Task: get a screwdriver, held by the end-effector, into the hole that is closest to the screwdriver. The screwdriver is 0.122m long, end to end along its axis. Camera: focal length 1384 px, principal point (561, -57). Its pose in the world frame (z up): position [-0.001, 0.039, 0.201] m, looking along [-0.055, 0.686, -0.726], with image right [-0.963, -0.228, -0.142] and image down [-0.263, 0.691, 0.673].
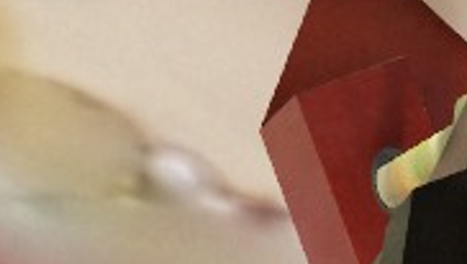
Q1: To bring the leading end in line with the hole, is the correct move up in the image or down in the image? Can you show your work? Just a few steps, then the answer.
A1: Leading end at (387, 187), hole at (398, 183)
Gap along the axis ≈ 1.6 mm
Pushed straight in, it lands at (385, 188)
Its miss has a component of 5.5 px down in the image
Scale that way ≈ 6.41 px/mm
Offset = 5.5 / 6.41 = 0.9 mm
Final answer: up
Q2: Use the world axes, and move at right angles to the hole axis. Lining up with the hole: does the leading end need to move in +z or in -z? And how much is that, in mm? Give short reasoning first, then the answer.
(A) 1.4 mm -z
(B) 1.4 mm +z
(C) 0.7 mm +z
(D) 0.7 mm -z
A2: Move right ≈ 2.0 mm, along [-0.95, 0.06, -0.30]
Move down in the image ≈ -0.9 mm, along [-0.24, 0.48, 0.84]
z: 2.0 × -0.3 + -0.9 × 0.84 = -1.4 mm
Final answer: A
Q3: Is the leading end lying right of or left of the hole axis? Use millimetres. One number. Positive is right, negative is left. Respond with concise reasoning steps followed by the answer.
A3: Leading end at (387, 187), hole at (398, 183)
Gap along the axis ≈ 1.6 mm
Pushed straight in, it lands at (385, 188)
Its miss has a component of 12.5 px left
Scale that way ≈ 6.25 px/mm
Offset = 12.5 / 6.25 = 2.0 mm
Final answer: -2.0
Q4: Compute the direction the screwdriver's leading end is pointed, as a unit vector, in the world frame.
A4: [0.20, 0.88, -0.43]
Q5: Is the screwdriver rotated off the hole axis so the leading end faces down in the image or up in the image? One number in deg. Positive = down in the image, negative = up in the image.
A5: 1
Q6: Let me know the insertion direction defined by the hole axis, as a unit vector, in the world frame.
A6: [0.20, 0.87, -0.45]
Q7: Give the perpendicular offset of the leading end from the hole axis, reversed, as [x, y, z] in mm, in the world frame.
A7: [-1.7, -0.3, -1.3]
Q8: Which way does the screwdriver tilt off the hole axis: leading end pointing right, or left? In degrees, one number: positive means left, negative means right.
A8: 1
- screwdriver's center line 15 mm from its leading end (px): (410, 176)
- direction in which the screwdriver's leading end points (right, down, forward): [-0.34, 0.27, 0.90]
